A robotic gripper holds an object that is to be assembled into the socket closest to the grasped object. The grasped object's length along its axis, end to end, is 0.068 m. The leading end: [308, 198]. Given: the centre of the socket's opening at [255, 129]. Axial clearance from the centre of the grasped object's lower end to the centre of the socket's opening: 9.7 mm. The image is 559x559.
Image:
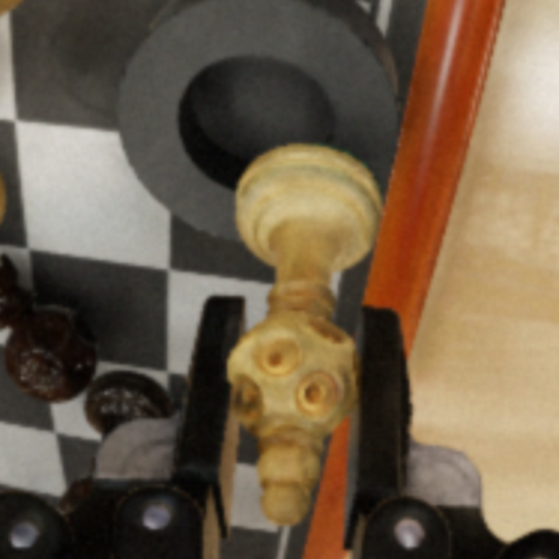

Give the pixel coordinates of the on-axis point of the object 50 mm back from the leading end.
[291, 415]
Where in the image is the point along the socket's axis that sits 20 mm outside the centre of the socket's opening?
[242, 182]
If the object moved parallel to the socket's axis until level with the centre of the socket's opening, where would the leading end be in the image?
[311, 172]
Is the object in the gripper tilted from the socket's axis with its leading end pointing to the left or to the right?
Left
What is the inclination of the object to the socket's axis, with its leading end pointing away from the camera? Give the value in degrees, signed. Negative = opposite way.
-9
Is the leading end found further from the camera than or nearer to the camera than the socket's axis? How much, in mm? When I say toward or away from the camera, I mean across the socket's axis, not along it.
Further, 7.9 mm
